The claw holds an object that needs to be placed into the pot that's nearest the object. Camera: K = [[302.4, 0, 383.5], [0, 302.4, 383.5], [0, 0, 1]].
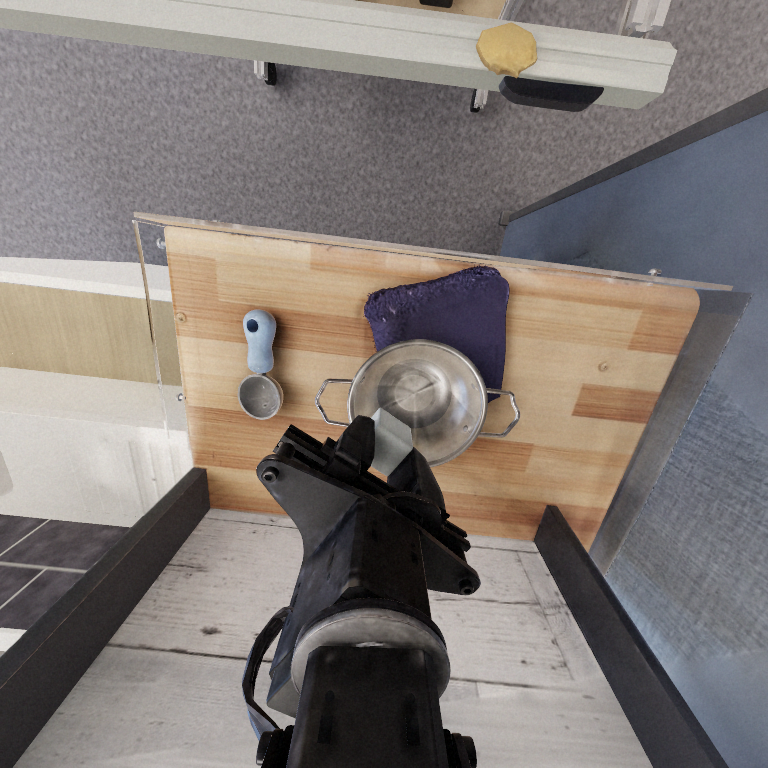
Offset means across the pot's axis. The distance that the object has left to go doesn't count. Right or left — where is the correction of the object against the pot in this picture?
Right
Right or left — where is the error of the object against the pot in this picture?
Left
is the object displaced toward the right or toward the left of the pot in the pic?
toward the left
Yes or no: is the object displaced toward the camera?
No
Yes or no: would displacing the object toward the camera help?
Yes
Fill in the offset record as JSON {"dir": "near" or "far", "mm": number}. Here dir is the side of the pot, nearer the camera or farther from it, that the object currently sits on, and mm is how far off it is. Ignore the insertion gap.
{"dir": "far", "mm": 1.5}
